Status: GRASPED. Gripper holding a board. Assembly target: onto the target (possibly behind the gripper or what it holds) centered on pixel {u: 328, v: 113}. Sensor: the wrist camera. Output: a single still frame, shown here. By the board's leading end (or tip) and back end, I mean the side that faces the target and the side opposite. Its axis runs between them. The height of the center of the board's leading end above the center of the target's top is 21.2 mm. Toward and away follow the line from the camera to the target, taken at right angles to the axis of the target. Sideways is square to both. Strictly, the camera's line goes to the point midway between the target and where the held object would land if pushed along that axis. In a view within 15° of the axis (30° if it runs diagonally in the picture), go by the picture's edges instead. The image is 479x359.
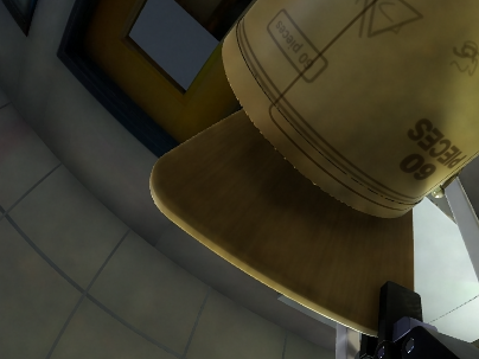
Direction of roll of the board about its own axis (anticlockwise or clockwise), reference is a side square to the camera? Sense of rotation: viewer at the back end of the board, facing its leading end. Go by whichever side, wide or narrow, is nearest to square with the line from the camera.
Clockwise
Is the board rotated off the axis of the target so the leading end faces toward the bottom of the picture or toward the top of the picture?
Up
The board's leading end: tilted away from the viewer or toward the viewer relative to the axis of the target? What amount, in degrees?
Toward, 1°
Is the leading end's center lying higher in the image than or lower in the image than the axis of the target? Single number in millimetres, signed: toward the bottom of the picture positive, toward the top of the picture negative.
25.2
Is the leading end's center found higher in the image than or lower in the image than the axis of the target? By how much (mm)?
Lower, 25.2 mm
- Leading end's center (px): (330, 159)
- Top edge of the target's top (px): (248, 29)
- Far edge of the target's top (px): (353, 96)
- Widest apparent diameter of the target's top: 250 px
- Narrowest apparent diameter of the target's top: 94 px
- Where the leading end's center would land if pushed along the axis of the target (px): (350, 140)
